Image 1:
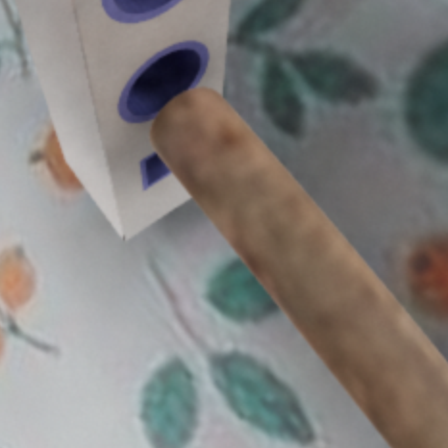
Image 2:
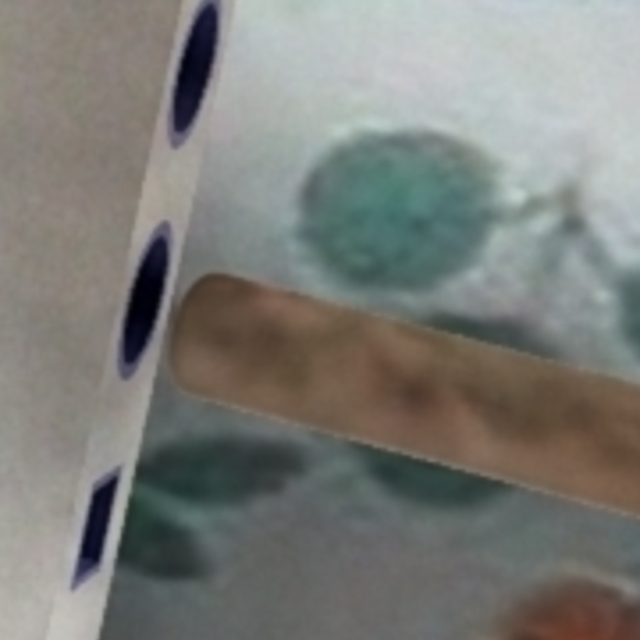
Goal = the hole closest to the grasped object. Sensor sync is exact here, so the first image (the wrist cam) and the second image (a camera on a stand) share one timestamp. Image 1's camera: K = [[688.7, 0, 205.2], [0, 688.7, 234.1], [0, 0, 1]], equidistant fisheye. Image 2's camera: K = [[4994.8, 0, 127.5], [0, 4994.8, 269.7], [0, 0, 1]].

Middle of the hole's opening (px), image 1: [164, 83]
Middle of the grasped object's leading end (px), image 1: [174, 107]
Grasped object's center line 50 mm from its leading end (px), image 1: [337, 302]
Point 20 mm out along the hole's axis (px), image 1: [224, 153]
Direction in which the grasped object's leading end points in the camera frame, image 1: [-0.59, -0.75, 0.29]
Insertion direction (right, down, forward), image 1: [-0.59, -0.75, 0.29]
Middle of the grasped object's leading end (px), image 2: [174, 325]
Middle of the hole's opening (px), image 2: [145, 300]
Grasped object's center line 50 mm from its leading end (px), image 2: [531, 421]
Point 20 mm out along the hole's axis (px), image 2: [286, 337]
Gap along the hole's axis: 5 mm
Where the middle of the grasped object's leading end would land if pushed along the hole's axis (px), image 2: [140, 316]
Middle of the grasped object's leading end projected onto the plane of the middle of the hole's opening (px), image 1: [161, 91]
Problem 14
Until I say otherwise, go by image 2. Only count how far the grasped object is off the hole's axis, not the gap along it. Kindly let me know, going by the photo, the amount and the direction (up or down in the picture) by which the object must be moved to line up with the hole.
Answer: Up, 2 mm
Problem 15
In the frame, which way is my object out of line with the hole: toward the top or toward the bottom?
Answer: bottom
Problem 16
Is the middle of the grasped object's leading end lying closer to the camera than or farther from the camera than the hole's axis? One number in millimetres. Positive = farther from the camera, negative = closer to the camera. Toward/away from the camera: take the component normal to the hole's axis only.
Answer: 0
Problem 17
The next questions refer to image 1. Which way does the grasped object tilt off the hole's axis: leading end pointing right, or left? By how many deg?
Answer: 0°
